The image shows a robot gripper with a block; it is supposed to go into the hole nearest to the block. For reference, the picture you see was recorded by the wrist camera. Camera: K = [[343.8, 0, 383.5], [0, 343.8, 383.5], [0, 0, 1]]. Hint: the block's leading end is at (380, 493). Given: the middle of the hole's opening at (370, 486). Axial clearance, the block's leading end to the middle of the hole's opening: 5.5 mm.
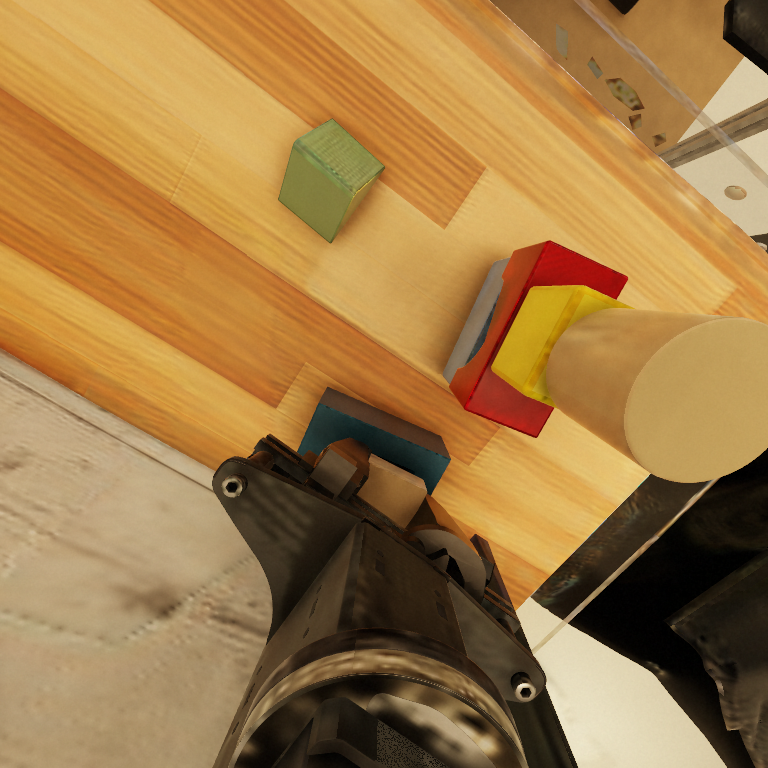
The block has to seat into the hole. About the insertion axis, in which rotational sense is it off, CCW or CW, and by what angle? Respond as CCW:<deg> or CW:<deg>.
CW:2.4
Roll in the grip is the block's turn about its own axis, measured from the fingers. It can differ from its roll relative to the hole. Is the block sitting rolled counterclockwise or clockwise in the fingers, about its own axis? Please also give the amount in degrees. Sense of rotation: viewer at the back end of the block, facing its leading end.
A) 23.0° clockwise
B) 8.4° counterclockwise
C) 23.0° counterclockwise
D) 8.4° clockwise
B
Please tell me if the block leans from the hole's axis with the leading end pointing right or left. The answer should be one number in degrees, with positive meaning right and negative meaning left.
+1.5
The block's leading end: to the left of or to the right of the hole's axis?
right
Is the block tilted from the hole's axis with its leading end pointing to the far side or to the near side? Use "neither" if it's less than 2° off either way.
far side
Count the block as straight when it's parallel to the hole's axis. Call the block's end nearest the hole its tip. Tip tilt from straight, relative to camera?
11.1° away from the camera.
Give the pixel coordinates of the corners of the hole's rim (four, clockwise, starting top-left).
(353, 445), (415, 471), (387, 524), (326, 501)
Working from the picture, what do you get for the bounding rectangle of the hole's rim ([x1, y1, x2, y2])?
[326, 445, 415, 524]
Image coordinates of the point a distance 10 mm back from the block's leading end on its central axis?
(380, 502)
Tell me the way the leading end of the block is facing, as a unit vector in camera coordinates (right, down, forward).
[0.01, -0.07, 1.00]
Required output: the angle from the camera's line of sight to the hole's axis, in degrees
31.6
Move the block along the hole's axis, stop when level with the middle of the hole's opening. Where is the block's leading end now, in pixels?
(380, 487)
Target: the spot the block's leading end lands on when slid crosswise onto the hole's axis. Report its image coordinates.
(370, 493)
